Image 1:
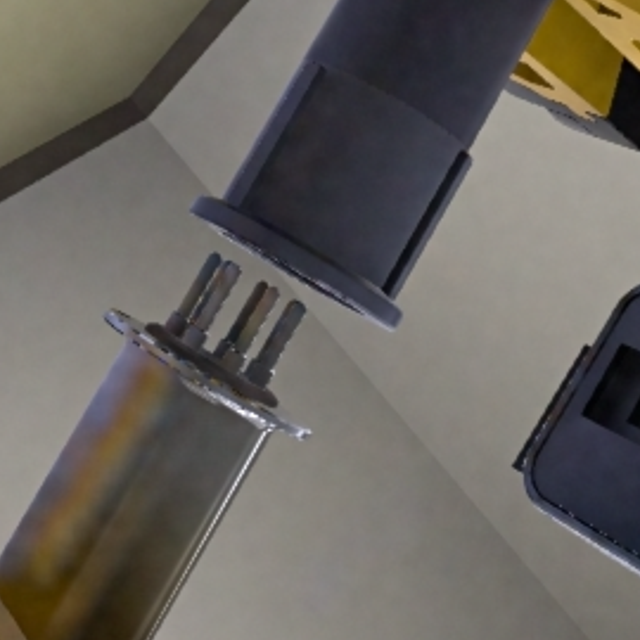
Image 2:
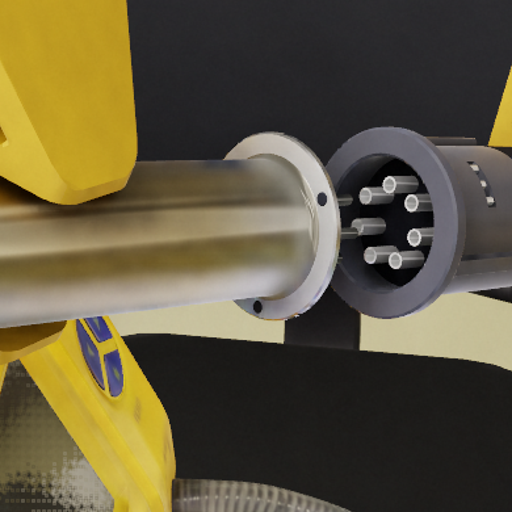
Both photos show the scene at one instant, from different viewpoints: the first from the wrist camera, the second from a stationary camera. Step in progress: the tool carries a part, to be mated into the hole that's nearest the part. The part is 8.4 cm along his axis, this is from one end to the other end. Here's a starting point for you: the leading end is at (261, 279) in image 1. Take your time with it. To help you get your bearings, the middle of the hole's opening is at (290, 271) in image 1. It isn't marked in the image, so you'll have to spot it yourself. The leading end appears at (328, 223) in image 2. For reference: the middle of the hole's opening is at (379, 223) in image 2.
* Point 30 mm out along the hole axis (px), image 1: (169, 477)
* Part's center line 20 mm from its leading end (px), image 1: (178, 421)
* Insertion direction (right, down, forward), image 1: [0.51, -0.85, 0.08]
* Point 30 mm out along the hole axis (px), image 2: (235, 233)
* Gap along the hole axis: 2.9 mm
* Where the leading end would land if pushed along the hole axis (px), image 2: (341, 222)
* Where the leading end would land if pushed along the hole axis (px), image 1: (273, 258)
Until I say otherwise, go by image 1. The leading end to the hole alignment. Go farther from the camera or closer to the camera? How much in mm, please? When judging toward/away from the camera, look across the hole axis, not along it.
7.8 mm farther
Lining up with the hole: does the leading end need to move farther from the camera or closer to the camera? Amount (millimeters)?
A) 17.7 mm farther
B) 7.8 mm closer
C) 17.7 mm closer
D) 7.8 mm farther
D
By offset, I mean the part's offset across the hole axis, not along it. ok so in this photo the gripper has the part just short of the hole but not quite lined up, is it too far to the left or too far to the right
too far to the left
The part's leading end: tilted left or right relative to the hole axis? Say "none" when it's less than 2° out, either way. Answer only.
none
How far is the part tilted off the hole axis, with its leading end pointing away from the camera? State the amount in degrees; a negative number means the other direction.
-1
